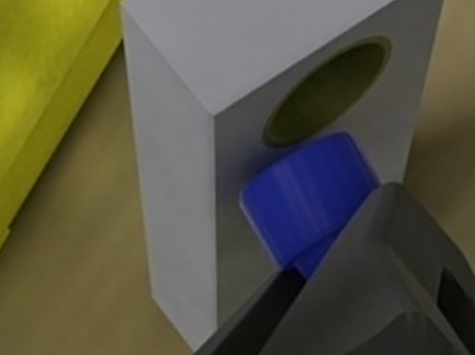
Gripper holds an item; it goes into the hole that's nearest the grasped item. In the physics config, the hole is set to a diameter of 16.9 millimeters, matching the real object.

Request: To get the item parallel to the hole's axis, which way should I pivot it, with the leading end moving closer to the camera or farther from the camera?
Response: Farther
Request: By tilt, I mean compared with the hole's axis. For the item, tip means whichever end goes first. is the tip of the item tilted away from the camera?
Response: no
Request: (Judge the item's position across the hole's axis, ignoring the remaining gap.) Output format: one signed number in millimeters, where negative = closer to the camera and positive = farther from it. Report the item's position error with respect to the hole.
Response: 4.3
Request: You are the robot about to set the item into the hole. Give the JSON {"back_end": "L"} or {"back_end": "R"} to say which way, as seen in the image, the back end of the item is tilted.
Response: {"back_end": "L"}
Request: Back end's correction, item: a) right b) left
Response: a
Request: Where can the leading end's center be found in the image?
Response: (294, 164)
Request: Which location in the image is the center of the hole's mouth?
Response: (327, 93)
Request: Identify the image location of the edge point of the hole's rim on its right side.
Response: (384, 47)
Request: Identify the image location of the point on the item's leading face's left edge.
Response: (236, 199)
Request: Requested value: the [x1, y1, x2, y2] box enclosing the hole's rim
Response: [269, 42, 385, 143]
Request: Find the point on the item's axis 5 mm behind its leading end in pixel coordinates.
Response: (315, 200)
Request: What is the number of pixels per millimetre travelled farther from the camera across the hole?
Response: 2.9
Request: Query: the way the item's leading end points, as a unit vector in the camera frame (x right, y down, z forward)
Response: [-0.50, -0.86, 0.11]
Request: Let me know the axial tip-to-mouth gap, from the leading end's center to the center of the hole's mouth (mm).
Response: 2.8 mm
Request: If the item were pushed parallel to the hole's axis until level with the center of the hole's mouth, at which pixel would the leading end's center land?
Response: (280, 147)
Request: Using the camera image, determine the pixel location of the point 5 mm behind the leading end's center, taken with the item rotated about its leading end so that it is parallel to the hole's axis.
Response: (320, 195)
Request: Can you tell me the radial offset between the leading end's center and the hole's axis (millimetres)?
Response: 9.4 mm
